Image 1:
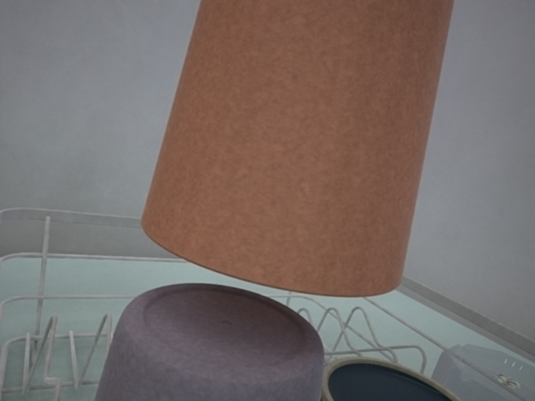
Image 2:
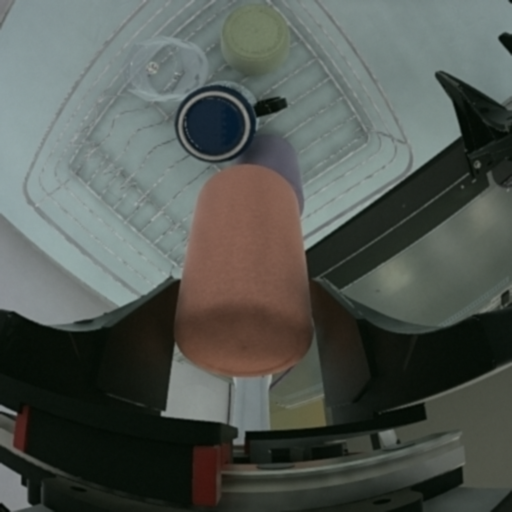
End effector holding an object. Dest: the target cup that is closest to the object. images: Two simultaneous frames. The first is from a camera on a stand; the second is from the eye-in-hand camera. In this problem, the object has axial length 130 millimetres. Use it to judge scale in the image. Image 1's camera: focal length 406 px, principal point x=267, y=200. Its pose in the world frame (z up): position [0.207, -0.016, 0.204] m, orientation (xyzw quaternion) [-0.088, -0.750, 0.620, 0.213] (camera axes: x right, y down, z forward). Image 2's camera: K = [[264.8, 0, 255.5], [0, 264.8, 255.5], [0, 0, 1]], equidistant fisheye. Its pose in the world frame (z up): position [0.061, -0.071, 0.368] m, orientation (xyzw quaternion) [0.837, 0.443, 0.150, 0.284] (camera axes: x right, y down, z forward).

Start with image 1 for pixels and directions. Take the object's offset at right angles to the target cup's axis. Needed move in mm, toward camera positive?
21.2 mm

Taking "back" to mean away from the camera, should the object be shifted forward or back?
forward

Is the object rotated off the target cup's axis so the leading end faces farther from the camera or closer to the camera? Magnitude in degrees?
1 degree farther
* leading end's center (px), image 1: x=271, y=242
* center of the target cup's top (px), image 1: x=227, y=319
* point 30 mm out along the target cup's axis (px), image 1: x=247, y=223
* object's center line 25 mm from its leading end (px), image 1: x=288, y=170
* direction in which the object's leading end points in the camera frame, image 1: [-0.22, 0.96, 0.15]
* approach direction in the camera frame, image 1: [-0.21, 0.97, 0.14]
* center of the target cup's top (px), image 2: x=272, y=208
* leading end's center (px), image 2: x=247, y=213
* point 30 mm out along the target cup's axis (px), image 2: x=273, y=224
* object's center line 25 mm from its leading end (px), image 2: x=246, y=229
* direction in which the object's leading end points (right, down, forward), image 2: [-0.01, -0.60, 0.80]
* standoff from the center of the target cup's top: 21.0 mm
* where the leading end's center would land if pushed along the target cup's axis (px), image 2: x=247, y=202
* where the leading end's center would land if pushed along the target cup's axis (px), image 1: x=259, y=299
